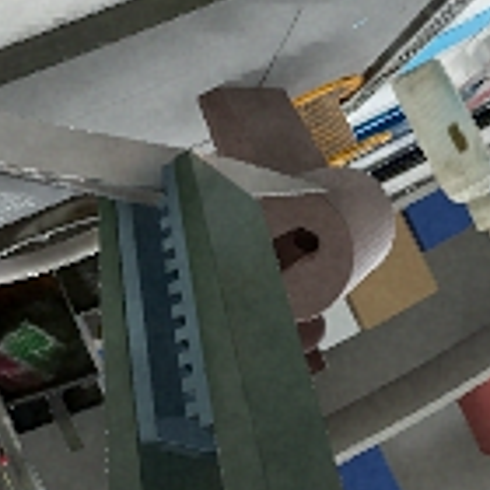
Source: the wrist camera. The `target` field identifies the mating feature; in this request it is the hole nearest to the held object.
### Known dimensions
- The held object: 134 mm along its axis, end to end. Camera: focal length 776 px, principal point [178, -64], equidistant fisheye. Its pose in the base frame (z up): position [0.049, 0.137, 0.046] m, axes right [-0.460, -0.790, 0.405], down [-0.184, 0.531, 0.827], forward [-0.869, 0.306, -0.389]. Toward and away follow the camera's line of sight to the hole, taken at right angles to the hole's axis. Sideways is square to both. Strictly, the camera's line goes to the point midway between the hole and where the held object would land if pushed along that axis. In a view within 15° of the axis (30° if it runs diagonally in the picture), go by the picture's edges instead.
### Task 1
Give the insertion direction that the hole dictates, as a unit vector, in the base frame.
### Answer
[-1.00, 0.00, 0.00]
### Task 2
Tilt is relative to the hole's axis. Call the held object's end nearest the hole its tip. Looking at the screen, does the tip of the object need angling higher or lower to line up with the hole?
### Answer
Higher
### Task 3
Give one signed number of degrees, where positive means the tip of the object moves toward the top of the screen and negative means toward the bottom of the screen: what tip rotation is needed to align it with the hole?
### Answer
10
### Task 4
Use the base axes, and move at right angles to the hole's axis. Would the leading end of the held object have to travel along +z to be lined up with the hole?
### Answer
yes
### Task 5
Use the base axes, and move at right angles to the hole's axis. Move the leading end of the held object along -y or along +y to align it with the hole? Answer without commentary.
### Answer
+y
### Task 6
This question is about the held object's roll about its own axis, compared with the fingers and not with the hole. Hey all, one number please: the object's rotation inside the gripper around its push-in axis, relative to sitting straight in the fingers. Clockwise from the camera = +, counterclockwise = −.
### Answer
5°
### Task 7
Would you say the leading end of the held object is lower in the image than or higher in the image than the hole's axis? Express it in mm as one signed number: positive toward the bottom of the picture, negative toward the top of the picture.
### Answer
-11.4
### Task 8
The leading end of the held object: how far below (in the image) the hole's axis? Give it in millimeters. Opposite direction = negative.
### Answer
-11.4
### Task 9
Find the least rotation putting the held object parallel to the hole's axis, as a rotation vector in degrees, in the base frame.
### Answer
[0, -10, 5]
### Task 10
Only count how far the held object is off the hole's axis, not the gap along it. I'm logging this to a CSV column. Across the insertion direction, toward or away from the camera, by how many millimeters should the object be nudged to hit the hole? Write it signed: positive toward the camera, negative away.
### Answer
-11.2
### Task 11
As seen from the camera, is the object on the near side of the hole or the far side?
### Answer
near
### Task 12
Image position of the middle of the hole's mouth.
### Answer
[282, 254]
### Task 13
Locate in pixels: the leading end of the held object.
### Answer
[294, 201]
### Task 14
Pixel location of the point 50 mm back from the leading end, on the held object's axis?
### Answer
[215, 187]
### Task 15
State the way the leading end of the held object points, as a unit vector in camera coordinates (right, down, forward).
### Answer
[0.45, 0.36, 0.81]
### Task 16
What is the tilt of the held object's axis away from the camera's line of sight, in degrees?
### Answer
19 degrees
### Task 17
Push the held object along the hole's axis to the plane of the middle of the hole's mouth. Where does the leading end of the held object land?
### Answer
[299, 199]
